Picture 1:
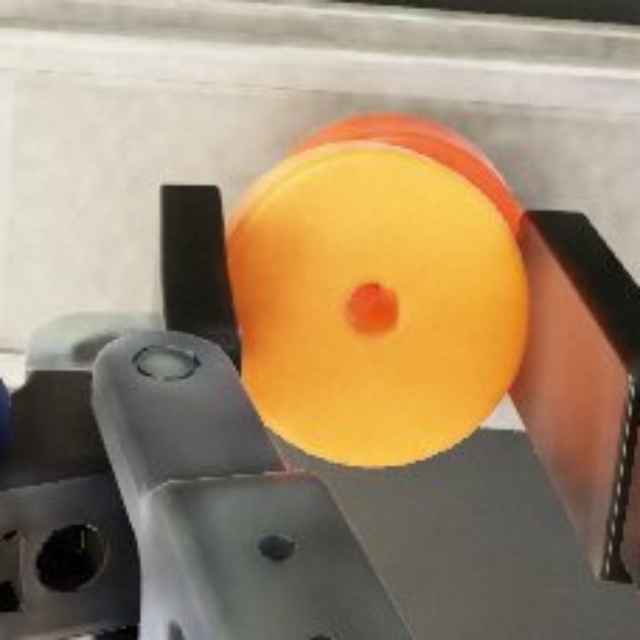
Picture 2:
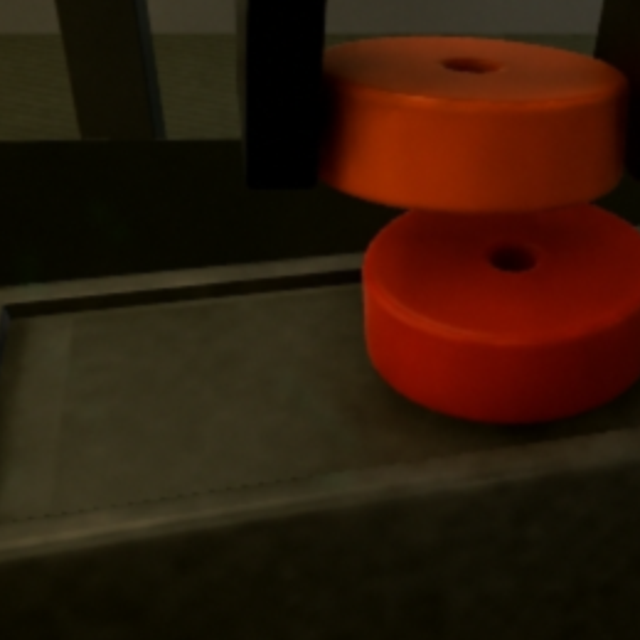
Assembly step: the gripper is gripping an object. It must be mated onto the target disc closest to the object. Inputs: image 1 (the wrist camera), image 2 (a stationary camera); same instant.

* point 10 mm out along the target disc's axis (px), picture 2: (514, 177)
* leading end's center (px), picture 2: (467, 168)
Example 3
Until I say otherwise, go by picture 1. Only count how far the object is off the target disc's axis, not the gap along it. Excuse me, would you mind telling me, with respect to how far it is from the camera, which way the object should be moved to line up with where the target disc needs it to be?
Farther from the camera
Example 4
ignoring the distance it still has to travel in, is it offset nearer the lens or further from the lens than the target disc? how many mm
nearer the lens, 2.4 mm
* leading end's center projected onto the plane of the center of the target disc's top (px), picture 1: (351, 258)
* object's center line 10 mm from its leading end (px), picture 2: (471, 79)
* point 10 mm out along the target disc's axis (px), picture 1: (400, 298)
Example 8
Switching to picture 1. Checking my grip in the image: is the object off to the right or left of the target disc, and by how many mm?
Left, 4.5 mm
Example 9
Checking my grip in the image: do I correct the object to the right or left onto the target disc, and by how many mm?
Right, 4.5 mm
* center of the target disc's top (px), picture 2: (513, 254)
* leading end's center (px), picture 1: (357, 289)
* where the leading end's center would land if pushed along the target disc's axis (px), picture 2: (468, 254)
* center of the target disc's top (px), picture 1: (392, 269)
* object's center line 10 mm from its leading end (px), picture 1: (372, 306)
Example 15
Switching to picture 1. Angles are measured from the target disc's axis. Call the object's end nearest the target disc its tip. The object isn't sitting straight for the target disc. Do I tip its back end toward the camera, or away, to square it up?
Away
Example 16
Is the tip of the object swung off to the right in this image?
No.
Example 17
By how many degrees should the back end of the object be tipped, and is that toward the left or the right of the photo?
7°, toward the left.
